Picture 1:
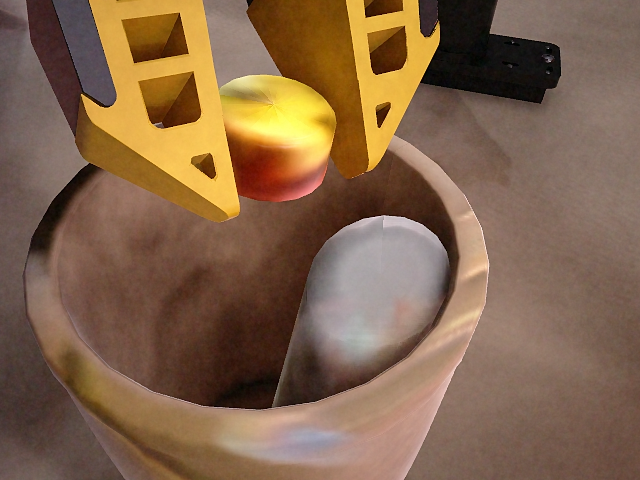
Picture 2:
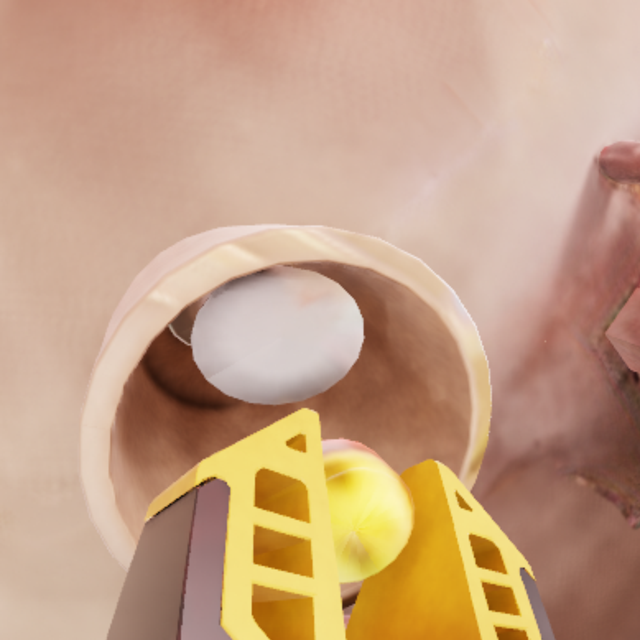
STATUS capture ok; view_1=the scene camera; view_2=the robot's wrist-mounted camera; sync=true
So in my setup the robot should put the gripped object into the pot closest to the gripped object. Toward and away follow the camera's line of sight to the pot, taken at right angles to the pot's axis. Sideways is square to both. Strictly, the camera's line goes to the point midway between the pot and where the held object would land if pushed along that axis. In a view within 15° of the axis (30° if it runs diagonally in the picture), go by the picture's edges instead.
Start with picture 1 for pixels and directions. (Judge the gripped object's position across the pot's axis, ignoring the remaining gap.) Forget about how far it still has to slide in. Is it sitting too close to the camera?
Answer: No
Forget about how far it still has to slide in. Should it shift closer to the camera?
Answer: Yes
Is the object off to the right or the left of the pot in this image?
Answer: The right
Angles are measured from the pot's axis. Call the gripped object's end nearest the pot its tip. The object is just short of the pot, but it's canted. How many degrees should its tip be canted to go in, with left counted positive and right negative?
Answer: -8°
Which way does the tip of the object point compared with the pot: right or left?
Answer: Left
